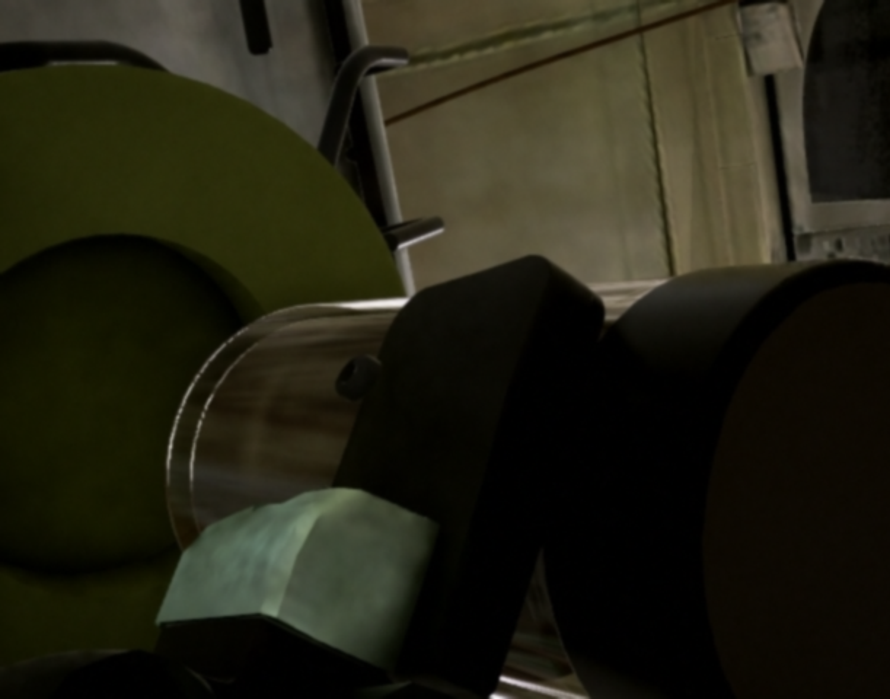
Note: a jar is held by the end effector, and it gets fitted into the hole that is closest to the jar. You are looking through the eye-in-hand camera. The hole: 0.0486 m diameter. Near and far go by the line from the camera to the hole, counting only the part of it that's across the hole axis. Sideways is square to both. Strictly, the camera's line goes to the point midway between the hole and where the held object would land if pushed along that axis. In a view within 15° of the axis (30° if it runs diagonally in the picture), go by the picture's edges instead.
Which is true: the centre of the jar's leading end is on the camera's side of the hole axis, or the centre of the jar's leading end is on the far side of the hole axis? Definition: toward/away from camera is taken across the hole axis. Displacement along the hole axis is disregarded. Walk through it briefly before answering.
Leading end at [313, 466], hole at [121, 417]
Gap along the axis ≈ 13.0 mm
Pushed straight in, it lands at [272, 448]
Its miss has a component of 148.7 px away from the camera
Scale that way ≈ 6.78 px/mm
Offset = 148.7 / 6.78 = 21.9 mm
Answer: Far side
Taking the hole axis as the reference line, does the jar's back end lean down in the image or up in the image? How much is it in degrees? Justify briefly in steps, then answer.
Leading end at [313, 466]
50 mm back along its center line: [551, 492]
If it were straight, that would be at [526, 560]
The difference has a component of 72.2 px up in the image
At about 9.53 px/mm, that's 72.2 / 9.53 = 7.6 mm
Its back end leans asin(7.6 / 50) = 9° that way, so its leading end points down in the image
Answer: Up, 9°
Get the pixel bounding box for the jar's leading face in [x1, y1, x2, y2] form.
[160, 308, 443, 628]
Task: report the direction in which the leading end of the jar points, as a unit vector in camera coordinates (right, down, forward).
[-0.65, 0.01, 0.76]
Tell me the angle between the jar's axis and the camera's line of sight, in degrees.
30°
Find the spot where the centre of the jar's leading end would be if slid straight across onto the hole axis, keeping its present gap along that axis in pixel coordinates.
[155, 435]
